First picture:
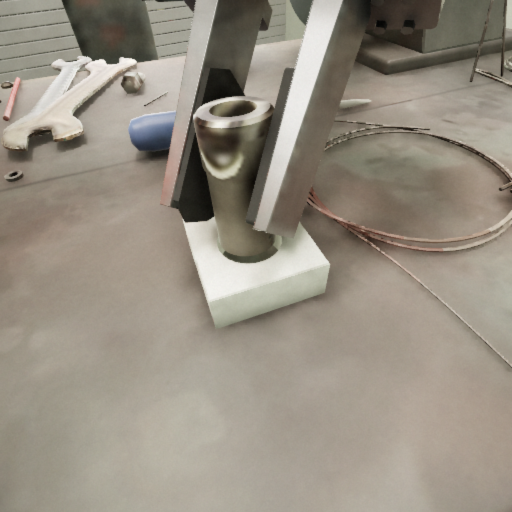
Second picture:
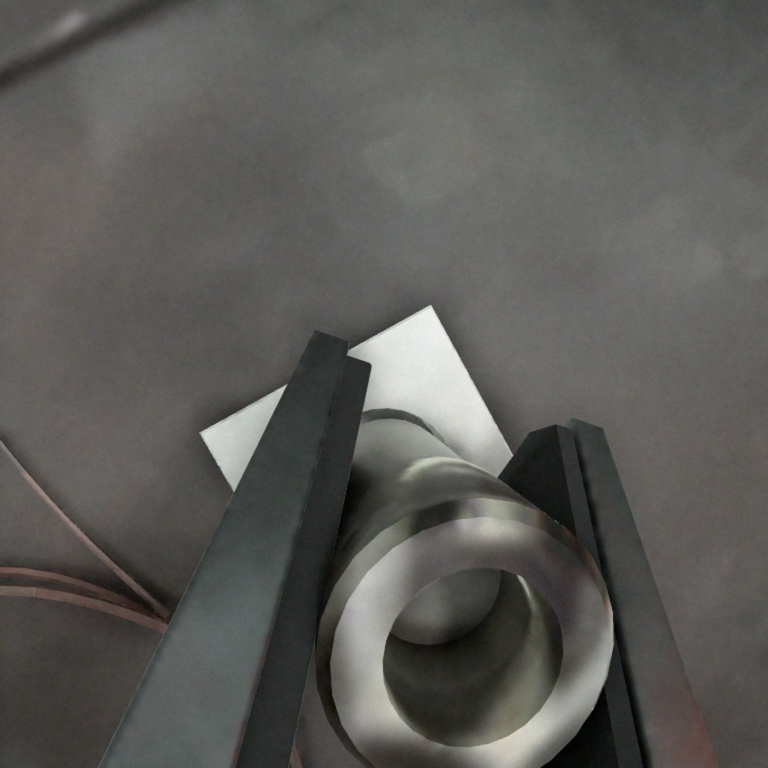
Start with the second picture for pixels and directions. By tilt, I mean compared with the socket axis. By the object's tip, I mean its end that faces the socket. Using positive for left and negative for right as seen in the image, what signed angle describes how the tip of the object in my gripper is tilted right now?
3°

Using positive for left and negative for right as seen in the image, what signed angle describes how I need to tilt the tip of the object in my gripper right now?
-3°

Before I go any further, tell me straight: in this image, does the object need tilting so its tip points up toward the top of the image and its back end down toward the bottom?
No

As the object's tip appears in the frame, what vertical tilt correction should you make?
Tip tilted down
